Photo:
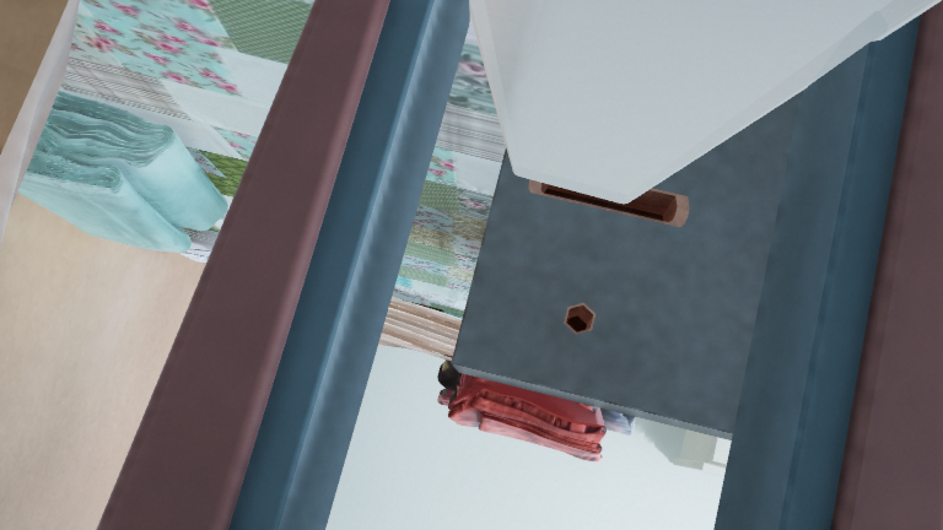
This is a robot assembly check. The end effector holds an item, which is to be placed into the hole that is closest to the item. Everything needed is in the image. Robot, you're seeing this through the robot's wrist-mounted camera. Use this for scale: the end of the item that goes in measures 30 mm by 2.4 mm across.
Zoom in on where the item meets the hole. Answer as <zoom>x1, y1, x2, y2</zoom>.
<zoom>380, 0, 750, 370</zoom>
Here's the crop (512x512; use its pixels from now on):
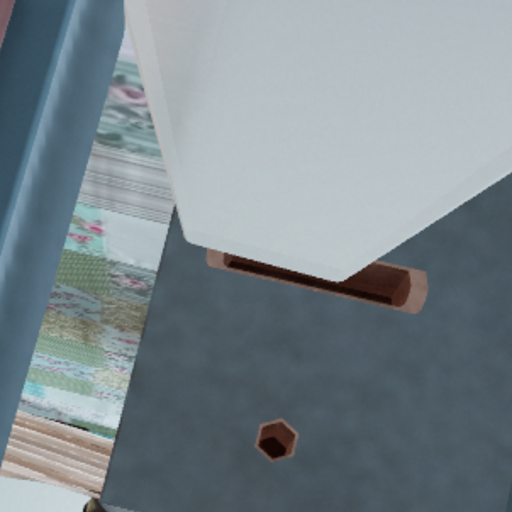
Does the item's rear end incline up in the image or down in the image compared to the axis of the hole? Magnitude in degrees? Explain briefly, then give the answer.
Leading end at (264, 256)
50 mm back along its center line: (277, 227)
If it were straight, that would be at (283, 171)
The difference has a component of 54.8 px down in the image
At about 6.63 px/mm, that's 54.8 / 6.63 = 8.3 mm
Its rear end leans asin(8.3 / 50) = 10° that way, so its leading end points up in the image
Answer: down, 10°
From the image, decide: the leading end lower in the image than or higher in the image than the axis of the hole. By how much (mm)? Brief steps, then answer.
Leading end at (264, 256), hole at (317, 268)
Gap along the axis ≈ 3.1 mm
Pushed straight in, it lands at (263, 260)
Its miss has a component of 8.6 px up in the image
Scale that way ≈ 5.3 px/mm
Offset = 8.6 / 5.3 = 1.6 mm
Answer: higher, 1.6 mm
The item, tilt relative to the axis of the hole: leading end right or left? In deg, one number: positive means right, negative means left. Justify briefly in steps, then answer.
Leading end at (264, 256)
50 mm back along its center line: (277, 227)
If it were straight, that would be at (283, 171)
The difference has a component of 7.4 px left
At about 6.89 px/mm, that's 7.4 / 6.89 = 1.1 mm
Its rear end leans asin(1.1 / 50) = 1° that way, so its leading end points right
Answer: +1
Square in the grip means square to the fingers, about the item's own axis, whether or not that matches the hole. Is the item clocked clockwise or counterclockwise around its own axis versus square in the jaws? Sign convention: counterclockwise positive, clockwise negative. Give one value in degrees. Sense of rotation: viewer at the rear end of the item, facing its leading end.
-1
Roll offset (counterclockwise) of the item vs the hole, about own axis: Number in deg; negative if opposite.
-2
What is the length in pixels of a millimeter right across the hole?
5.5
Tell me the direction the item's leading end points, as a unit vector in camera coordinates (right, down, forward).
[0.06, 0.00, 1.00]
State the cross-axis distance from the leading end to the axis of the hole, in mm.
9.9 mm
